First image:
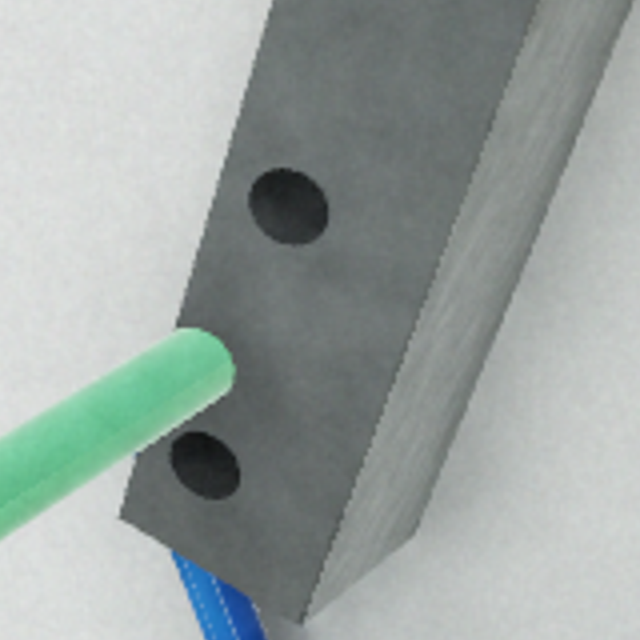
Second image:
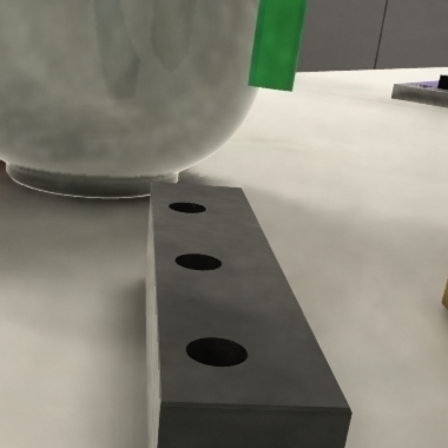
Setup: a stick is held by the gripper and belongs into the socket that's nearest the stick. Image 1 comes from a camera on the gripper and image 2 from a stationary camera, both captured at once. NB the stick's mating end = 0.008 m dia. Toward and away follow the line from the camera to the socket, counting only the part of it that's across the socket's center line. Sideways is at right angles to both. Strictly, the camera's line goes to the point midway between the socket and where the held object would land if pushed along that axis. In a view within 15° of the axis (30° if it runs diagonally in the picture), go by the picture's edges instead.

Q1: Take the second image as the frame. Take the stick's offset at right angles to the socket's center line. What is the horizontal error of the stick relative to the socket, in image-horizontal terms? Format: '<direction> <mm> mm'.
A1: right 9.9 mm

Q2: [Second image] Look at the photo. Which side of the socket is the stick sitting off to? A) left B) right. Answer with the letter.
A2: B

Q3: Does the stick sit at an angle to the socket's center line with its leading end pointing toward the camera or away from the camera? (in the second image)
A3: Toward
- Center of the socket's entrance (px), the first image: x=288, y=207
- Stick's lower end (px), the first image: x=195, y=365
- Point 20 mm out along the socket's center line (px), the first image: x=190, y=265
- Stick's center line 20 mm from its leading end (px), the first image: x=93, y=429
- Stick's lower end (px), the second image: x=269, y=88
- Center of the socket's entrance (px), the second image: x=198, y=261
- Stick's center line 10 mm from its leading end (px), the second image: x=279, y=27
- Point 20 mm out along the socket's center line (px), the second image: x=207, y=161
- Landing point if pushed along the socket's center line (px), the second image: x=247, y=267
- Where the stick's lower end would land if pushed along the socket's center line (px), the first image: x=365, y=256

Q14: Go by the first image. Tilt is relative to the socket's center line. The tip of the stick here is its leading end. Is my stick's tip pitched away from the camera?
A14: Yes.

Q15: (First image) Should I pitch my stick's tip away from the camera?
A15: No.
